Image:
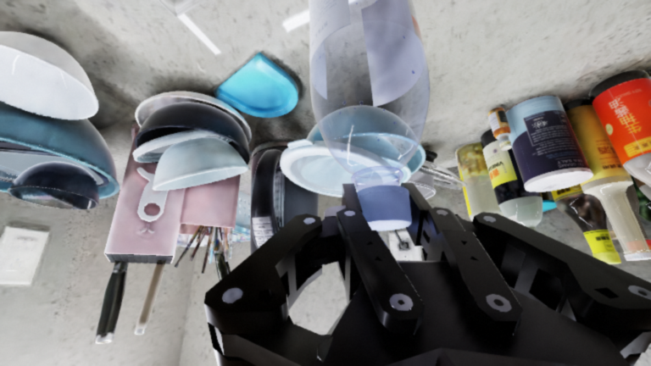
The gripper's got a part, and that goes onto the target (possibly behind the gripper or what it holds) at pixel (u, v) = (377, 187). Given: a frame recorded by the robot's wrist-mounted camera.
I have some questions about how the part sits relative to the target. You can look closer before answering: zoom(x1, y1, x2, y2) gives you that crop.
zoom(330, 130, 430, 230)
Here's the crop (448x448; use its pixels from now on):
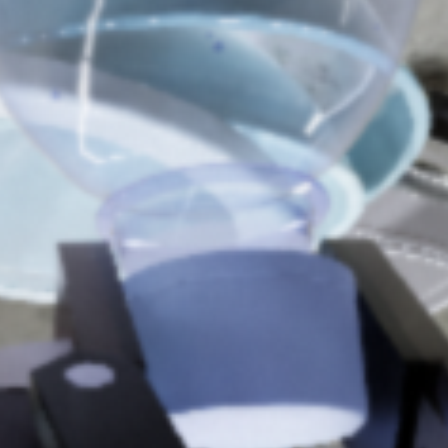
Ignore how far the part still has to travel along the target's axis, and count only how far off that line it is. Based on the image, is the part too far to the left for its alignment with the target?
No
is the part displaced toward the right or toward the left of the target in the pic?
toward the right
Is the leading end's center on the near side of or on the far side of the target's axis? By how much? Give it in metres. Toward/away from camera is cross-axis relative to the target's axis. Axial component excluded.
near side, 0.0020 m
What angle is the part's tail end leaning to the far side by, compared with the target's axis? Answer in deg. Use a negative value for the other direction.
1
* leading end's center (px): x=232, y=288
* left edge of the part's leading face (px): x=113, y=297
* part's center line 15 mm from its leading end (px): x=242, y=403
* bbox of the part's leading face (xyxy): [114, 247, 354, 323]
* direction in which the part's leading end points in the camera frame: [-0.01, -0.93, 0.35]
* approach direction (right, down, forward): [-0.02, -0.92, 0.38]
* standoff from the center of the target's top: 0.0051 m
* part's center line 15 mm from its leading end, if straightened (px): x=244, y=403
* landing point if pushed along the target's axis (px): x=228, y=251
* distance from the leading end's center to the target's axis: 0.0027 m
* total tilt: 2°
